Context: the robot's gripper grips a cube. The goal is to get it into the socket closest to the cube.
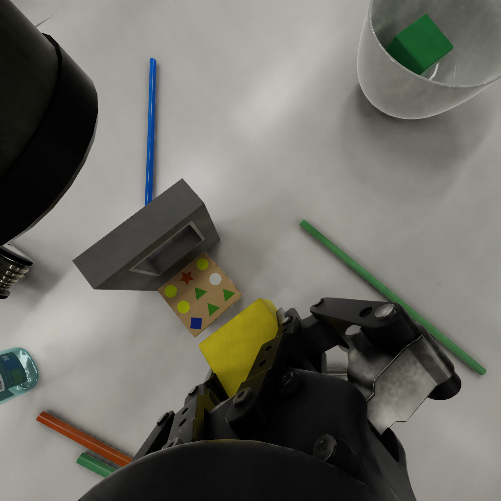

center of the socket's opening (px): (173, 252)
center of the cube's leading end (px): (238, 318)
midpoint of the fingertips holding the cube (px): (257, 341)
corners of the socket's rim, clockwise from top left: (133, 268), (189, 224), (202, 240), (159, 274)
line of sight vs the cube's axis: 84°
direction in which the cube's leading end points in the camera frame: [-0.57, -0.76, 0.31]
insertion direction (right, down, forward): [-0.66, -0.74, 0.12]
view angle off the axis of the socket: 71°
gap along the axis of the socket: 76.0 mm
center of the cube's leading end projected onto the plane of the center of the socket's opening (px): (174, 241)
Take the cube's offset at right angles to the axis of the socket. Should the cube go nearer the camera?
No
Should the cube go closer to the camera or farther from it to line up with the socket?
Farther
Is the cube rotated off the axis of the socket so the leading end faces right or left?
right
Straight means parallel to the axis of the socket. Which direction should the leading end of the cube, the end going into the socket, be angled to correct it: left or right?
left
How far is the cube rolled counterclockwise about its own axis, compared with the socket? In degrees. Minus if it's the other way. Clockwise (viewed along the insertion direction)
9
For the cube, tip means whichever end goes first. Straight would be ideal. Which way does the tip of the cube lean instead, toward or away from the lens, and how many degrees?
Away from the lens, 10°
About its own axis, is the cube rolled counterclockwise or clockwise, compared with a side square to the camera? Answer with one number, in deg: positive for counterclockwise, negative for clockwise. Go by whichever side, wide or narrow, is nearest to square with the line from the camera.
14
